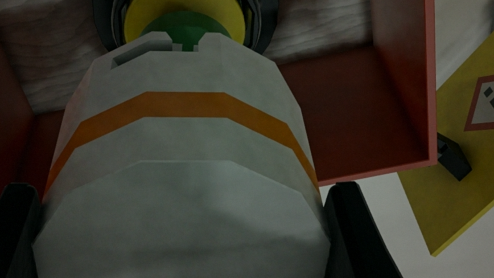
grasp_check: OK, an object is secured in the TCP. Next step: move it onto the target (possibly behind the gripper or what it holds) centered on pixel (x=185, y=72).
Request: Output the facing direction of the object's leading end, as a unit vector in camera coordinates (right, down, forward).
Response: [-0.06, -0.60, 0.80]
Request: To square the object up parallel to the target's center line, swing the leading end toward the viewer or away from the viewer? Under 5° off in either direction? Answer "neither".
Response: neither
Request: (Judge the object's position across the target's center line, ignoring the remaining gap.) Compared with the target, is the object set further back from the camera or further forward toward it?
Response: Further forward
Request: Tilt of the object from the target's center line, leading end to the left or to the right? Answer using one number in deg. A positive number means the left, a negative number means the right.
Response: 0
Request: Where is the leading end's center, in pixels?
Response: (184, 130)
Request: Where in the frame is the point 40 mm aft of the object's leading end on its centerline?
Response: (184, 241)
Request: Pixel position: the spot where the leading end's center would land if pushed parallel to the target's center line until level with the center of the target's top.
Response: (184, 68)
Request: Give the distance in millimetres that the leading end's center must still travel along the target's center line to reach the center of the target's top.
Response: 32.5 mm
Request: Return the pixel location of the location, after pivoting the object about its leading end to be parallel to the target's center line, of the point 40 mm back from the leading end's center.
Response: (185, 239)
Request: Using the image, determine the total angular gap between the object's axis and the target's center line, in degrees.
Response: 1°
